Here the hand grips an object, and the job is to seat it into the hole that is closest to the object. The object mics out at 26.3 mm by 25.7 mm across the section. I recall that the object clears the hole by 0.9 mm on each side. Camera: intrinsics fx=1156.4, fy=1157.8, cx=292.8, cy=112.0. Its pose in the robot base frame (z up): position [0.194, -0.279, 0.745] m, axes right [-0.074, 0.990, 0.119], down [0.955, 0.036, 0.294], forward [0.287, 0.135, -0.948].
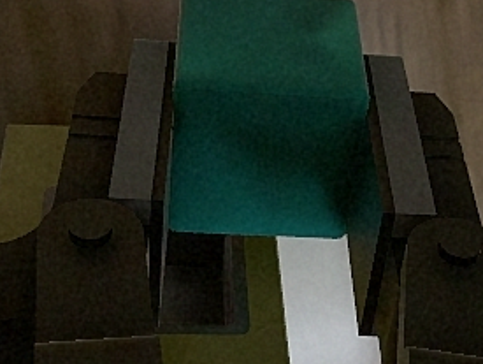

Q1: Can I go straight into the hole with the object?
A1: Not yet. Roll the object 3 degrees counterclockwise, as seen from its tail end. Shift the object 16.5 mm left and 6.8 mm closer to the camera. Then guide it straight in.
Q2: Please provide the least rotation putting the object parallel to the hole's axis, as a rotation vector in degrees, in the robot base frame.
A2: [0, 1, -1]
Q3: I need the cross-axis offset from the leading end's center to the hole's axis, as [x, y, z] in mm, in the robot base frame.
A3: [2.0, -17.0, 5.1]
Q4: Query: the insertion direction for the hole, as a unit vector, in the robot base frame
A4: [0.93, 0.00, -0.36]
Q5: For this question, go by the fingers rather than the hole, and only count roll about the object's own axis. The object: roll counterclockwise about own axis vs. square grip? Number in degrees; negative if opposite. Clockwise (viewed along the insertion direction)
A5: 0
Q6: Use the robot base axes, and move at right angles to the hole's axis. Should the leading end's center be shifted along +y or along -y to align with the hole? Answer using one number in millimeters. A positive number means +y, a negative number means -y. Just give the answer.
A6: -17.0
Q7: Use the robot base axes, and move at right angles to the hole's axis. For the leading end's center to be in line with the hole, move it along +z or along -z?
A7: +z
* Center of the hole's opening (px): (142,256)
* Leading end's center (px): (256,181)
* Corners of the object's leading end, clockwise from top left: (174,126), (335,134), (346,243), (166,235)
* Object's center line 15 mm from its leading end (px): (264,104)
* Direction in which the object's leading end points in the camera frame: [-0.10, 0.79, 0.60]
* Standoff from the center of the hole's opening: 11.2 mm
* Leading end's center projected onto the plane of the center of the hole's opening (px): (249,234)
